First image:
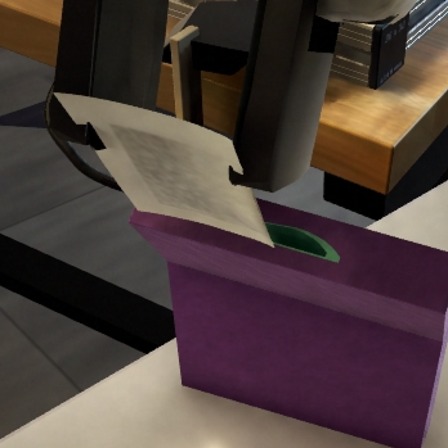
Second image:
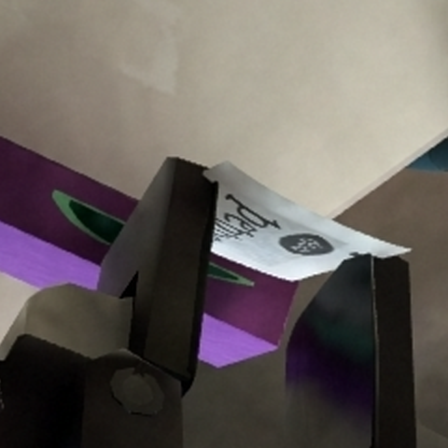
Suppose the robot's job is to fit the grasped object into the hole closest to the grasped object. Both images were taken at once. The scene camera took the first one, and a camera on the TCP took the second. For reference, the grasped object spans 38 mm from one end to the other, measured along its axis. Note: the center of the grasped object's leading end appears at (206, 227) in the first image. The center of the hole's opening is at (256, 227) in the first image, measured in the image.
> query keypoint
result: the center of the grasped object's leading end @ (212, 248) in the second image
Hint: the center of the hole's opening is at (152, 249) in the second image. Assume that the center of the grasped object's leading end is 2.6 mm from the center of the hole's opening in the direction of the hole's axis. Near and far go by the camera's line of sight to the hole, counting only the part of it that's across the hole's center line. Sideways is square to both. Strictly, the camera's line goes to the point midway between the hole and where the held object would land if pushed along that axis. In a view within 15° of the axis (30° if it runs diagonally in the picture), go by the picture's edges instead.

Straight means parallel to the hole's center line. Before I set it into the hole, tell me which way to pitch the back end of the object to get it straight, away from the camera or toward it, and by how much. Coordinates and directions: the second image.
Away from the camera by 3.7°
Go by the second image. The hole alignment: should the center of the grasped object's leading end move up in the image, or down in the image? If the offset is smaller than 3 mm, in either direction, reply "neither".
up
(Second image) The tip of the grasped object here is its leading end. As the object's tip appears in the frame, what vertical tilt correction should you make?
Tip tilted down
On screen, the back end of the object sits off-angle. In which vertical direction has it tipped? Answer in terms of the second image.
Down
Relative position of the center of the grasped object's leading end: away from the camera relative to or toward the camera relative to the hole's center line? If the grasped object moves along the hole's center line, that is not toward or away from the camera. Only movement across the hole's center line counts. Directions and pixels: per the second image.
away
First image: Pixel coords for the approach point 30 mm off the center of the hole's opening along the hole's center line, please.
(215, 158)
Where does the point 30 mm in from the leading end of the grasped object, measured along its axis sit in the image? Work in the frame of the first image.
(159, 141)
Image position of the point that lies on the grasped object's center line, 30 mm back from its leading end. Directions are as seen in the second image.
(294, 220)
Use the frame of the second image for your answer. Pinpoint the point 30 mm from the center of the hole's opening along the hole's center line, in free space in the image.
(230, 203)
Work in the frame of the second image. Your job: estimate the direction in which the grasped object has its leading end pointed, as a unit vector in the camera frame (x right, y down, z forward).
[-0.38, 0.16, 0.91]
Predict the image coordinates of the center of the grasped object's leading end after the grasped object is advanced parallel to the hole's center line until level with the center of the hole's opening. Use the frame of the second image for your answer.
(206, 252)
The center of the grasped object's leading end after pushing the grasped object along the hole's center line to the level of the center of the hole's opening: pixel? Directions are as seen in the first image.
(210, 232)
